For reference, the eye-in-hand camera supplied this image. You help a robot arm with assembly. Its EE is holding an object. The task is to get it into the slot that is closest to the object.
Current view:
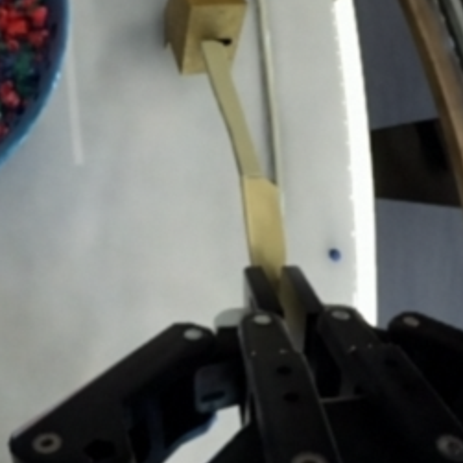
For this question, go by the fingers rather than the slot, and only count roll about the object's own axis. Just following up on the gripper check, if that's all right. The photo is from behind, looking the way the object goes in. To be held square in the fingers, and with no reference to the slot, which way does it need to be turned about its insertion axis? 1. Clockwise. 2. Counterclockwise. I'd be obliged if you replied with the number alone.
2

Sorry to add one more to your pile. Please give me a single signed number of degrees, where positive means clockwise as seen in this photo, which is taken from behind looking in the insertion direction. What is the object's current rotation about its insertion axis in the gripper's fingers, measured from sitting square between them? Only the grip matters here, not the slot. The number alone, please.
10

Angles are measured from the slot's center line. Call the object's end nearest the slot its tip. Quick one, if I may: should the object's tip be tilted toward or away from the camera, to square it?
Toward

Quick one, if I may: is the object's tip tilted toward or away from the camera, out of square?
Away

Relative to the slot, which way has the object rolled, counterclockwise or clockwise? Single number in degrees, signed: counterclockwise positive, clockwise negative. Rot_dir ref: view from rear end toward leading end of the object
-5

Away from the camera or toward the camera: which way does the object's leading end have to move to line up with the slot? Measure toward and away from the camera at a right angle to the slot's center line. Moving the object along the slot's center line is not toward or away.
away

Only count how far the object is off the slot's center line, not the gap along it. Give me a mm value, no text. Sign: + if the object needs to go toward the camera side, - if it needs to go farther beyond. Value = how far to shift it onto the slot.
-4.8

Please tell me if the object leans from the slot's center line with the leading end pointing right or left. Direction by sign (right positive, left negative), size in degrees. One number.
5

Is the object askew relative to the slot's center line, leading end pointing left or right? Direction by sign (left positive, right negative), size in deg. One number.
-5

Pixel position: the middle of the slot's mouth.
(217, 42)

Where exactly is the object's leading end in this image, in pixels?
(210, 41)

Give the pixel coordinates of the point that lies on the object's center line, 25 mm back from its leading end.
(218, 75)

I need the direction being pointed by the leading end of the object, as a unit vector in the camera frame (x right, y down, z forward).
[-0.13, -0.92, 0.37]

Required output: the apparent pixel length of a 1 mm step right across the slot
2.0

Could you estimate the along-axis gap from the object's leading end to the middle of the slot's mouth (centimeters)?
0.21

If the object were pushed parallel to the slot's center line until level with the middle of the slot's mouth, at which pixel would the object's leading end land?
(209, 38)
